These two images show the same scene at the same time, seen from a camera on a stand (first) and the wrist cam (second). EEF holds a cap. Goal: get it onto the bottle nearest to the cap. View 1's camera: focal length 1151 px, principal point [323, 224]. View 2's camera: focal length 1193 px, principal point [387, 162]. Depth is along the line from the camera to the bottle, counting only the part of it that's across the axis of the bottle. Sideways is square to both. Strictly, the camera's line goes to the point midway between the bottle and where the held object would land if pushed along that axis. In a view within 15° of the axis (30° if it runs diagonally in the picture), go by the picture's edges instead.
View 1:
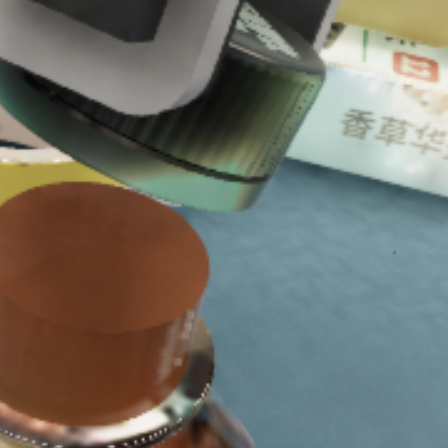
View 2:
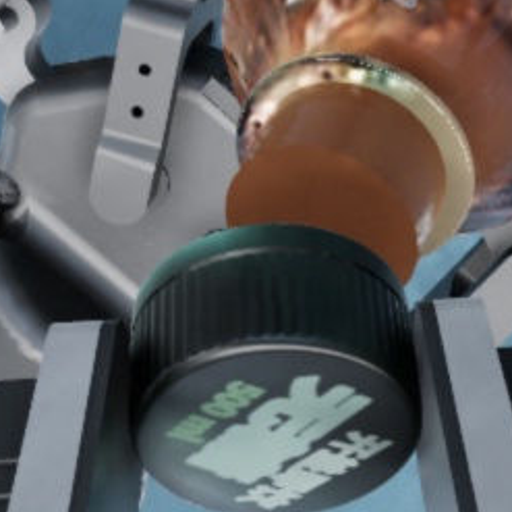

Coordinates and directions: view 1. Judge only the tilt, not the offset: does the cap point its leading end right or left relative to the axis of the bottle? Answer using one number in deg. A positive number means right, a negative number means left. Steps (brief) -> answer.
Leading end at [123, 131]
10 mm back along its center line: [167, 45]
If it were straight, that would be at [139, 47]
The difference has a component of 26.8 px right
At about 10.36 px/mm, that's 26.8 / 10.36 = 2.6 mm
Its back end leans asin(2.6 / 10) = 15° that way, so its leading end points left
Answer: -15

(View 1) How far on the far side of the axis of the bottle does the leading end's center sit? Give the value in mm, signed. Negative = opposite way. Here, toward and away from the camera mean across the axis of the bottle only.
0.0

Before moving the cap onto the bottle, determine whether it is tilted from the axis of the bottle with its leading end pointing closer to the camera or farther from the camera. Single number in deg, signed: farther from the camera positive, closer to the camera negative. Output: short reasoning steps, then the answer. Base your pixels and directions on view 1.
If it were straight, the cap would be seen about 55° from end-on
It's seen about 73° from end-on
Its back end leans 73 - 55 = 18° farther from the camera, so its leading end points closer to the camera
Answer: -18
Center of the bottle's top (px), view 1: [97, 251]
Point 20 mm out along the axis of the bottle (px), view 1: [126, 102]
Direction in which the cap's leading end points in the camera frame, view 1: [-0.48, 0.83, 0.28]
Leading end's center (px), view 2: [272, 320]
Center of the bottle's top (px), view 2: [319, 232]
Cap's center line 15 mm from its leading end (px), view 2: [275, 431]
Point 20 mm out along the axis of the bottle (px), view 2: [259, 339]
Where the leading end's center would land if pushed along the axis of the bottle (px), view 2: [320, 234]
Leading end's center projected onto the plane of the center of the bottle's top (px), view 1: [100, 251]
